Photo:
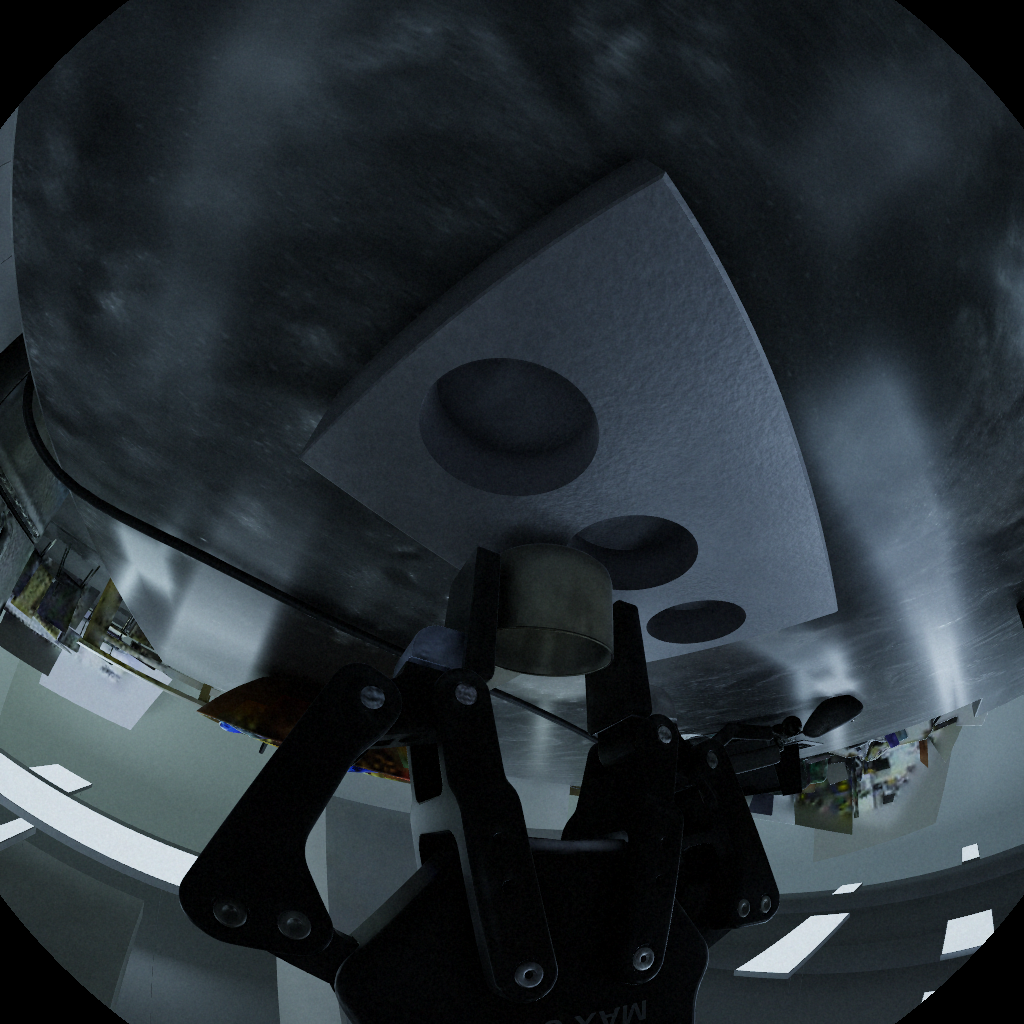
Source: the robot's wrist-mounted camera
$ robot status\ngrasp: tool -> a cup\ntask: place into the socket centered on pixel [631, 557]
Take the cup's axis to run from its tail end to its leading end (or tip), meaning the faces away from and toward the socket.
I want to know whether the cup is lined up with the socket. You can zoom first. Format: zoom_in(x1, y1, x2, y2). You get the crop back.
zoom_in(270, 400, 750, 880)
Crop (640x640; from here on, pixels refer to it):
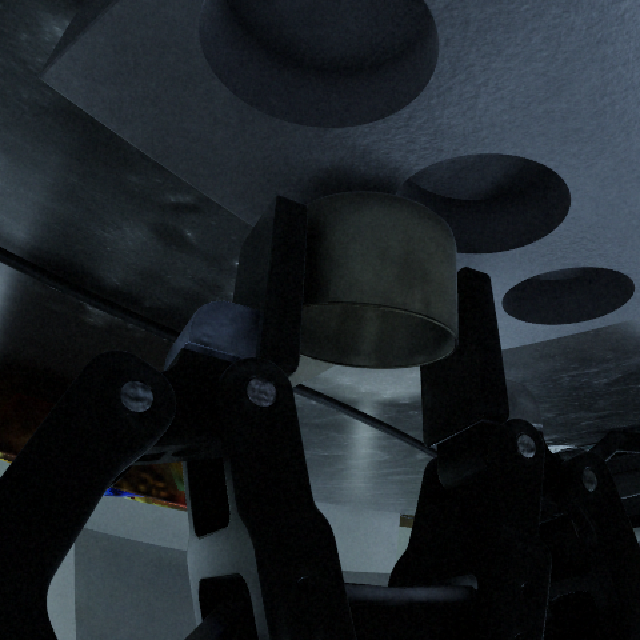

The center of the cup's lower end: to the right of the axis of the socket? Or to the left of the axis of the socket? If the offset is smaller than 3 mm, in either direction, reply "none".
left

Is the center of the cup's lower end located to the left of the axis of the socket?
yes

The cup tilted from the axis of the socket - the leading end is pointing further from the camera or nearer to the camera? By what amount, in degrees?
nearer, 1 deg

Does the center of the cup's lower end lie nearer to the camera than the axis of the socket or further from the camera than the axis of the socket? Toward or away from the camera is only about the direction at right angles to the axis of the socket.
further

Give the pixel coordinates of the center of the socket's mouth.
(482, 210)

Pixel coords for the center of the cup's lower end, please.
(371, 230)

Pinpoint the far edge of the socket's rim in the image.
(474, 253)

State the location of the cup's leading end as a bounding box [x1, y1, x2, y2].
[293, 186, 449, 265]

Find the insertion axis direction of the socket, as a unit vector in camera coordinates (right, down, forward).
[0.12, -0.78, 0.62]

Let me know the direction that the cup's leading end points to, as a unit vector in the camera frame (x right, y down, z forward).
[0.12, -0.79, 0.60]

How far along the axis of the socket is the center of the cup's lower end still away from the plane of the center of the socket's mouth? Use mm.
4.2 mm

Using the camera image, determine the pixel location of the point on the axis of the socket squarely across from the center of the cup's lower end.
(482, 225)

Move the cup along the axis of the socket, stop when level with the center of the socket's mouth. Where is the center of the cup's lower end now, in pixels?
(372, 215)
